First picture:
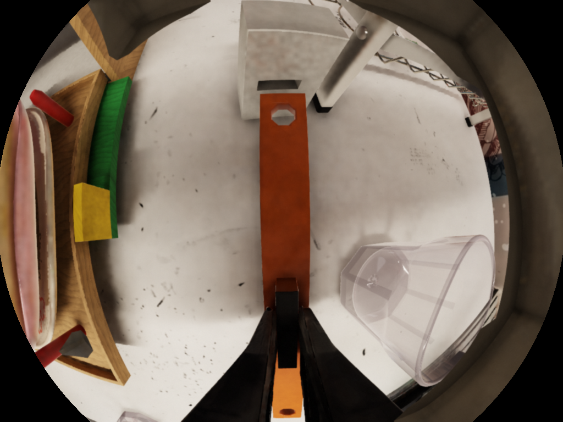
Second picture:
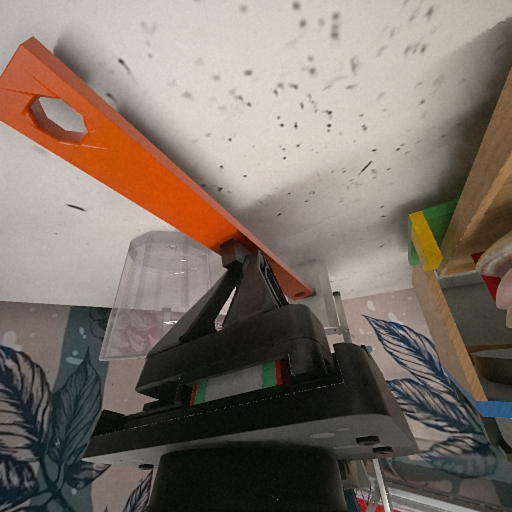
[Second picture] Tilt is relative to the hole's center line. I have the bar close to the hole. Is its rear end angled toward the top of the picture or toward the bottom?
Top

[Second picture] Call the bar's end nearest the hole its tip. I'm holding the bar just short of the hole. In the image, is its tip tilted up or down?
Down

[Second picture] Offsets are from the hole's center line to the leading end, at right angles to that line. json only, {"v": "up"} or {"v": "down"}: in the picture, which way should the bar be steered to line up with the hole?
{"v": "up"}

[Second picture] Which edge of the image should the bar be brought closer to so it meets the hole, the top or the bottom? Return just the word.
top

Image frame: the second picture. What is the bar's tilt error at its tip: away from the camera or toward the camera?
The tip is off by 6° away from the camera.

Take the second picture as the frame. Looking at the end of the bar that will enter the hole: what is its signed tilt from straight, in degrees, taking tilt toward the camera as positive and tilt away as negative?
-6°

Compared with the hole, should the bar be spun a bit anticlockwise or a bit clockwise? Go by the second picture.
clockwise

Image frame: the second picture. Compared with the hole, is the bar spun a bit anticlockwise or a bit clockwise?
anticlockwise
